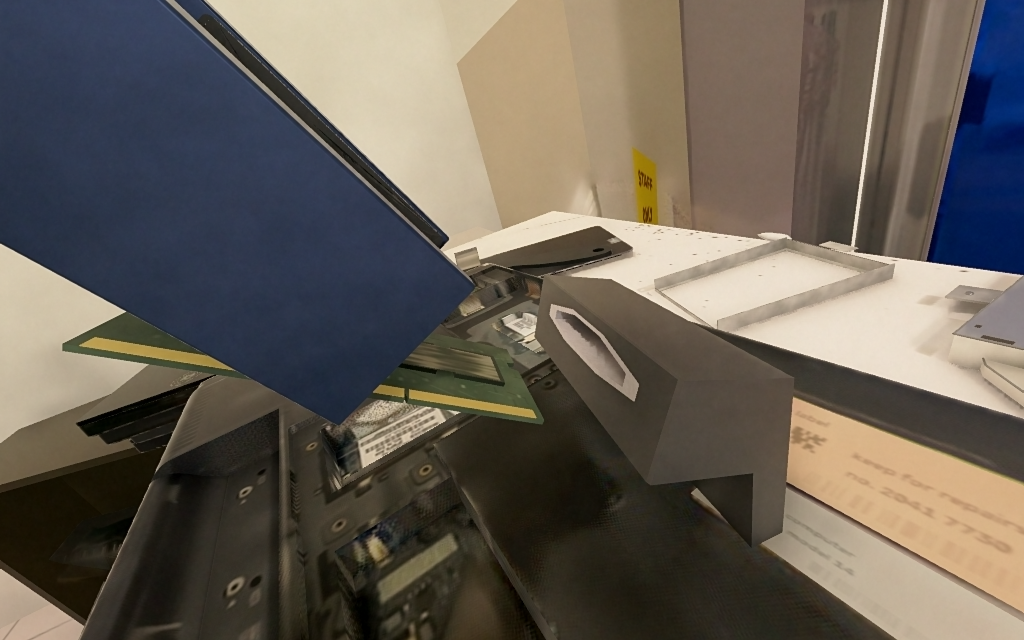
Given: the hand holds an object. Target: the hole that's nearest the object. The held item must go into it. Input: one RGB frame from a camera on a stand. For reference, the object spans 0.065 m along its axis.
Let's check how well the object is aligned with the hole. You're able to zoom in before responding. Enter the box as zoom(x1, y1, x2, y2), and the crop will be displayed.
zoom(400, 250, 730, 580)
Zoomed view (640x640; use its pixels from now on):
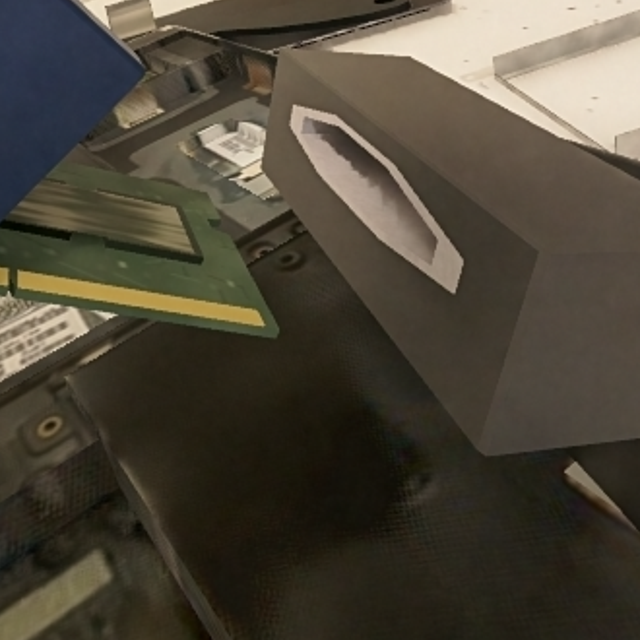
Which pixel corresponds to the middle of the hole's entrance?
[357, 174]
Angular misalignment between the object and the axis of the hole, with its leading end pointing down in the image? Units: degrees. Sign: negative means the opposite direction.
11
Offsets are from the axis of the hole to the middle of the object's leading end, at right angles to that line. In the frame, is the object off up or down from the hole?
down
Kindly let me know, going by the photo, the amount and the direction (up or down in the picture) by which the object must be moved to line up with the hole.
Up, 8.6 mm
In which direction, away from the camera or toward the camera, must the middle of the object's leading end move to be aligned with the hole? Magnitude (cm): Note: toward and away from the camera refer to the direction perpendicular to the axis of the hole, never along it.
Toward, 0.43 cm
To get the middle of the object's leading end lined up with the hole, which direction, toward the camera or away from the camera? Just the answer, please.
Toward
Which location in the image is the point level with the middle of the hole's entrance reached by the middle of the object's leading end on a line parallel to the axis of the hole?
[341, 251]
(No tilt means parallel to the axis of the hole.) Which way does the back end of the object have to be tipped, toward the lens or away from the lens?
Away from the lens
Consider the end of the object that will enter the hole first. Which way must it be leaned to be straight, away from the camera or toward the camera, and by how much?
Toward the camera, 5°
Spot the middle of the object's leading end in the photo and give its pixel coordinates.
[235, 254]
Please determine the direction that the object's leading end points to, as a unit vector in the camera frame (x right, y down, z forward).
[0.91, 0.23, 0.34]
